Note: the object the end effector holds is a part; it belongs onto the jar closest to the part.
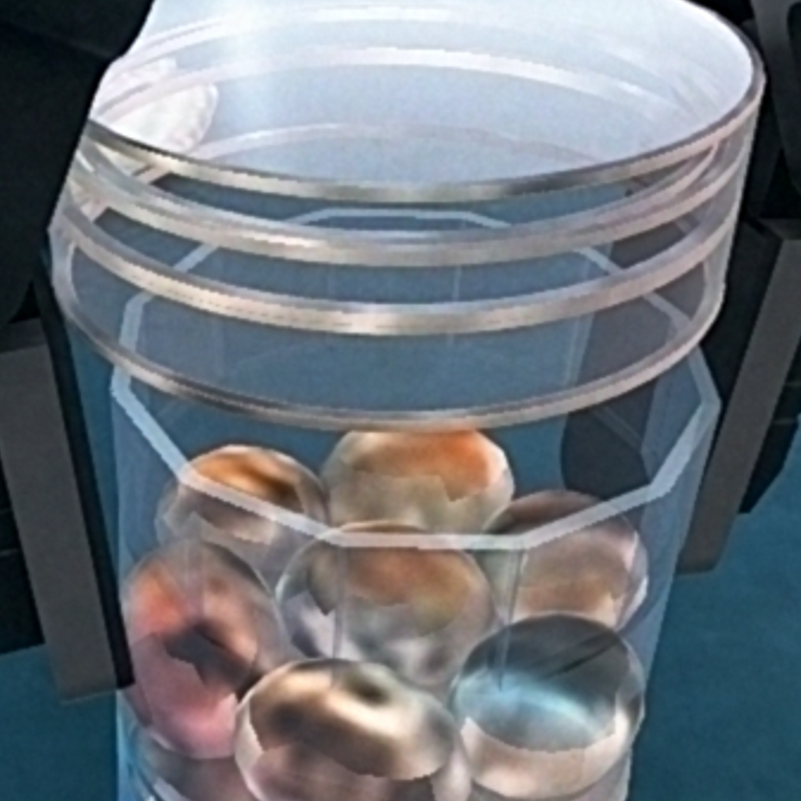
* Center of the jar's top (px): (413, 351)
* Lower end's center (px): (385, 256)
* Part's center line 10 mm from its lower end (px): (388, 142)
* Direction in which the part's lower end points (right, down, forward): [0.00, 0.81, 0.59]
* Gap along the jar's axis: 4 mm
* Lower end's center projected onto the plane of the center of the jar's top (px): (382, 296)
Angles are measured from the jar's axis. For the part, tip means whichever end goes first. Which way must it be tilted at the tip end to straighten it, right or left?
left
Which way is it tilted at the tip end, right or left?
right
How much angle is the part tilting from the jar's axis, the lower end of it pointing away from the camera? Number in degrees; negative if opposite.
-4
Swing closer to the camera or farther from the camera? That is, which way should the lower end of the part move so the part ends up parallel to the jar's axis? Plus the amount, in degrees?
4° farther
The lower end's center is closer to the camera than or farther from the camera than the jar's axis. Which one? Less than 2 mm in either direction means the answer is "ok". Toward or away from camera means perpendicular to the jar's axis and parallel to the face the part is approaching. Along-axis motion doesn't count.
Farther
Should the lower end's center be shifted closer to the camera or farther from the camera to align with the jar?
Closer
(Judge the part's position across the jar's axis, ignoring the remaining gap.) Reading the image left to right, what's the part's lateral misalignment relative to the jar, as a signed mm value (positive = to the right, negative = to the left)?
-3 mm
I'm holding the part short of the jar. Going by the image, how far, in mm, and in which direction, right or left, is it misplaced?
3 mm, left
